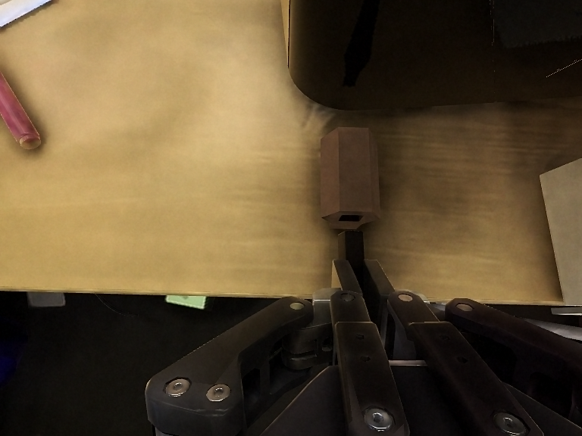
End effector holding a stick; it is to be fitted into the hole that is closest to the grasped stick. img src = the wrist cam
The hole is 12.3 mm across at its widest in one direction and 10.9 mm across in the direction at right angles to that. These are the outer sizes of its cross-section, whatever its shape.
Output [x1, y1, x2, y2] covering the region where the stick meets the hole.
[310, 180, 410, 280]
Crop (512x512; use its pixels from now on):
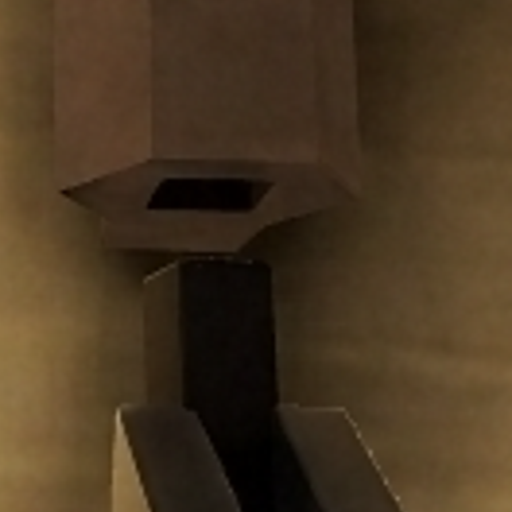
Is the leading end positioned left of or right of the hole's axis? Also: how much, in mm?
Left, 0.5 mm
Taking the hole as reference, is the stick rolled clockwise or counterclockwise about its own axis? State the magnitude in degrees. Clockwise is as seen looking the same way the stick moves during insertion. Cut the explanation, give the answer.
Clockwise, 13°
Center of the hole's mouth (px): (208, 195)
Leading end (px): (204, 268)
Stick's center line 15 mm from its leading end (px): (211, 422)
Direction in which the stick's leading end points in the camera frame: [0.00, -0.97, 0.25]
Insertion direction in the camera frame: [0.02, -0.97, 0.25]
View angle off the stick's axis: 78°
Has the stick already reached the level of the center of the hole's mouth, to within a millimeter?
No
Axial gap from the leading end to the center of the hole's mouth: 7.3 mm
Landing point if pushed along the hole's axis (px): (203, 195)
